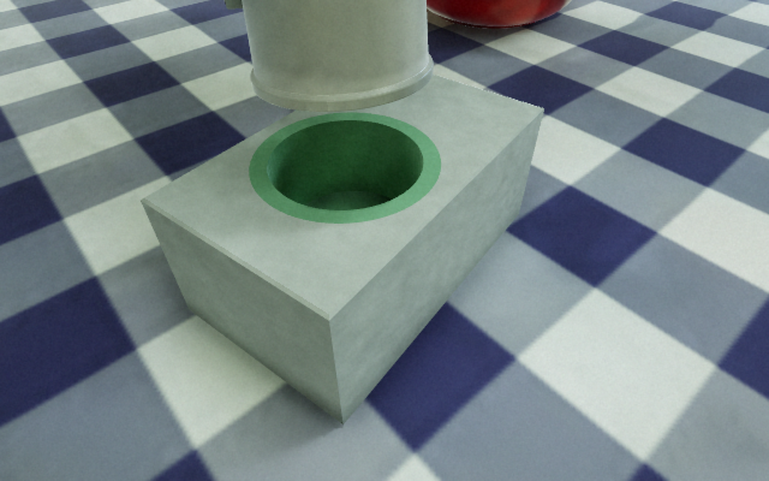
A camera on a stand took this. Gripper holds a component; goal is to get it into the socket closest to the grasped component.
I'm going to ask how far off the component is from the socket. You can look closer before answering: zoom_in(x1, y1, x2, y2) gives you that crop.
zoom_in(150, 0, 530, 380)
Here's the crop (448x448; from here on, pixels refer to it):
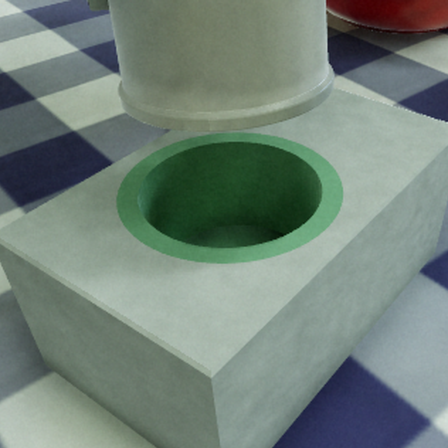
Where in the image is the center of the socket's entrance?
[230, 188]
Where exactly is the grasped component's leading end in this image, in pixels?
[227, 88]
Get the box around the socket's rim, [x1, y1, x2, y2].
[138, 141, 322, 247]
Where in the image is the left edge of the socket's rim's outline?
[138, 194]
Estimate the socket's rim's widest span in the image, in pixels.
184 px
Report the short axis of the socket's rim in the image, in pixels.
106 px
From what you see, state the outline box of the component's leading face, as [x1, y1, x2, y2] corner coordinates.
[120, 54, 333, 132]
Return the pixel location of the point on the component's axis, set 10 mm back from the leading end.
[222, 39]
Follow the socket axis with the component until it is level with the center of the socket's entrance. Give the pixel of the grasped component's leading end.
[234, 196]
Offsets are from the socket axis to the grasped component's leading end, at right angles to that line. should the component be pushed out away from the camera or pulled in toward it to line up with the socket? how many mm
pushed out away from the camera, 3.2 mm
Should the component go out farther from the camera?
Yes
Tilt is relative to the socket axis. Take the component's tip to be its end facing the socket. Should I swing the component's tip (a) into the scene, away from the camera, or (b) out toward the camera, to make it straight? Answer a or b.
a
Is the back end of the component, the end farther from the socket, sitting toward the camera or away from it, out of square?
Away from it
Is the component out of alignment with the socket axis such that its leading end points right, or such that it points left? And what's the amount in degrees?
Right, 2 deg
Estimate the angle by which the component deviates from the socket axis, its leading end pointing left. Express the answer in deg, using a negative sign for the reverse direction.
-2
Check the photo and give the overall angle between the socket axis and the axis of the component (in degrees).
6 deg
